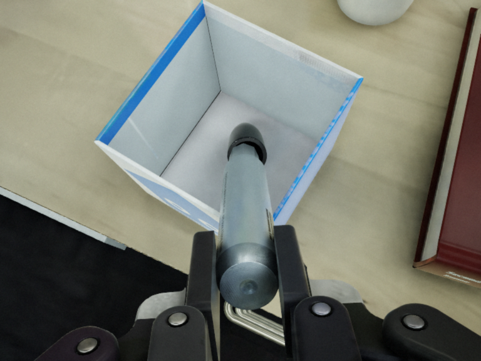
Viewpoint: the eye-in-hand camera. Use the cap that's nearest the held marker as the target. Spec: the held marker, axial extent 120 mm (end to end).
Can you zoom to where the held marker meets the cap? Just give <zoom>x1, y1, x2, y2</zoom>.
<zoom>210, 110, 310, 210</zoom>
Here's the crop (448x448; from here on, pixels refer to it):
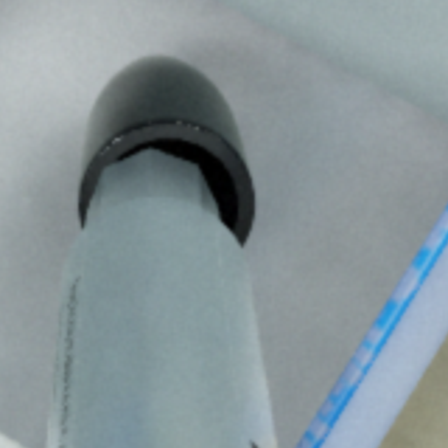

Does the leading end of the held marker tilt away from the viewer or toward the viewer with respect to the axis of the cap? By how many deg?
toward, 0.9°

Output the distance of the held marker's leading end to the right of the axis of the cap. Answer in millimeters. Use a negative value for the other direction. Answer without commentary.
-1.9

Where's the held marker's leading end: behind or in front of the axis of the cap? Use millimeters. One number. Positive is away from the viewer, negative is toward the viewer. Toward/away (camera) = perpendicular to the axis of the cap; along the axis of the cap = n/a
0.2
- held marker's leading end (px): (152, 211)
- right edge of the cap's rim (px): (239, 202)
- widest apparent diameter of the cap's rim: 143 px
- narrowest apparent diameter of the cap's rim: 136 px
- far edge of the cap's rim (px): (172, 275)
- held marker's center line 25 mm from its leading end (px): (154, 285)
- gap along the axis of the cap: 0.6 mm
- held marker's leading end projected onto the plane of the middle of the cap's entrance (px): (152, 210)
